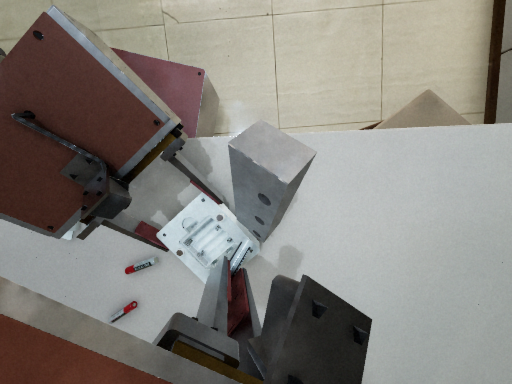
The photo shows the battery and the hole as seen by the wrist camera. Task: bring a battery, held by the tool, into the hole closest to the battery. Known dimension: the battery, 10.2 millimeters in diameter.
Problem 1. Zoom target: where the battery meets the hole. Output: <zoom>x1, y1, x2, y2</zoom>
<zoom>200, 190, 300, 290</zoom>
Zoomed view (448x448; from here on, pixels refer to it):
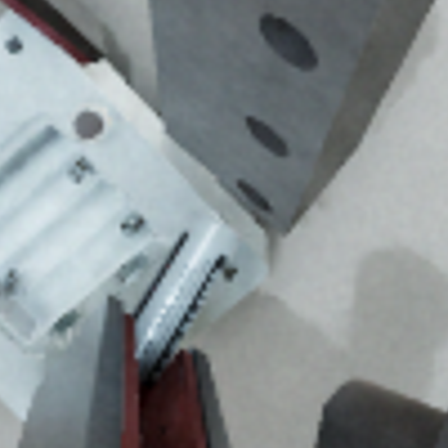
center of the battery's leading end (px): [220, 221]
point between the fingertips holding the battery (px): [121, 378]
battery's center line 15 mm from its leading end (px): [176, 294]
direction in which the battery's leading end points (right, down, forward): [0.52, -0.80, 0.31]
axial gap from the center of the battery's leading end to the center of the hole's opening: 17.1 mm
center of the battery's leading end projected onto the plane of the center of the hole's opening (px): [277, 155]
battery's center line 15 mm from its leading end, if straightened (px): [165, 285]
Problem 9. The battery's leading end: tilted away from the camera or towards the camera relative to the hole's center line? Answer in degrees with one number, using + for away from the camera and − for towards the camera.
-9
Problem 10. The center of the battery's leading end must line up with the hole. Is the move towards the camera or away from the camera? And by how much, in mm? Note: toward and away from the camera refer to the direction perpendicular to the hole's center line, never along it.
Can't tell exactly from this view: somewhere between 10.0 mm towards and 2.0 mm away. A closer look or another angle would help.
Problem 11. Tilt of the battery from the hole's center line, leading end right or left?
left
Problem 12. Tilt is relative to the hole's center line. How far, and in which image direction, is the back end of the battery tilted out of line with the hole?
10° to the right
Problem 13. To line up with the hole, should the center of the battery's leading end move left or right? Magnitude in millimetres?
3.8 mm left
